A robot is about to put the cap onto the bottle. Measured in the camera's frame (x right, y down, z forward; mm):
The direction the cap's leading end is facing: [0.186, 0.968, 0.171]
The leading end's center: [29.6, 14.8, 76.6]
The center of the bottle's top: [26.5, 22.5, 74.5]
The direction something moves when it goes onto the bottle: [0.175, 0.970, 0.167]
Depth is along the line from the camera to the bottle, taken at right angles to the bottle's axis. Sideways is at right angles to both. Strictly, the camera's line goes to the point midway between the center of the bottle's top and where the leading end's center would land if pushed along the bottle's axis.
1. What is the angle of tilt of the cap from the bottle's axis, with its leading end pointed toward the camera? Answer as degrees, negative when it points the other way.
0
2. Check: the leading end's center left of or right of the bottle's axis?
right
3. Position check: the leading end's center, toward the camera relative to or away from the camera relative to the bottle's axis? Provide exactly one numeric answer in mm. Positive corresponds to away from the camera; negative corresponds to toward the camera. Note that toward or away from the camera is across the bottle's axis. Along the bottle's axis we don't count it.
+4.4
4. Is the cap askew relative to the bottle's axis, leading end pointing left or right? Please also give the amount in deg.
right, 1°
